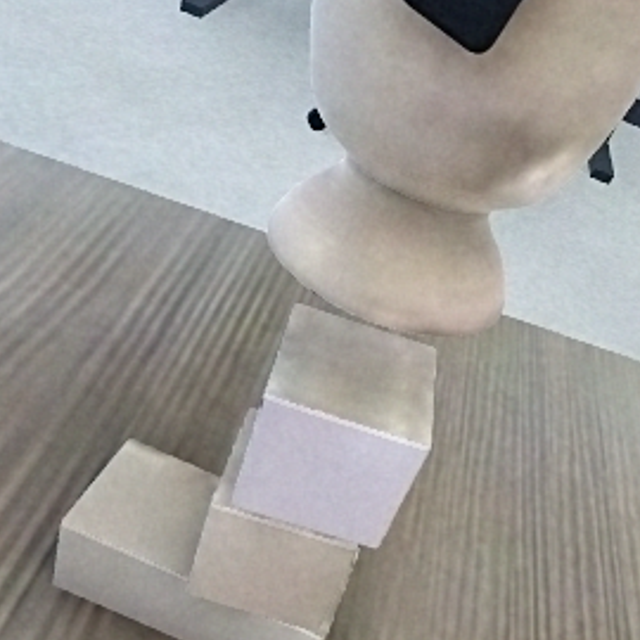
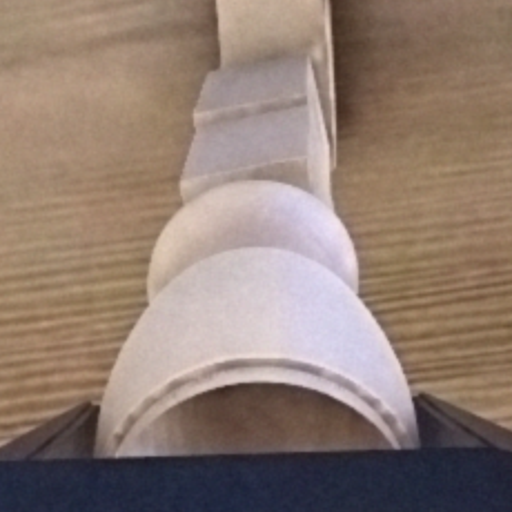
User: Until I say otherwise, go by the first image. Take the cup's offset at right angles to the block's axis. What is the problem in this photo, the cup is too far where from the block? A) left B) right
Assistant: A
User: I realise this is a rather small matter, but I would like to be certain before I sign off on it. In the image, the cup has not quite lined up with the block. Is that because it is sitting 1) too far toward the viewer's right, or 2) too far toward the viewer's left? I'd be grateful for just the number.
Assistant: 2
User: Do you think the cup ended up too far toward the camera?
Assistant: No
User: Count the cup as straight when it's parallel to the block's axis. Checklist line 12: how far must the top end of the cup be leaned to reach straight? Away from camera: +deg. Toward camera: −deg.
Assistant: -5°
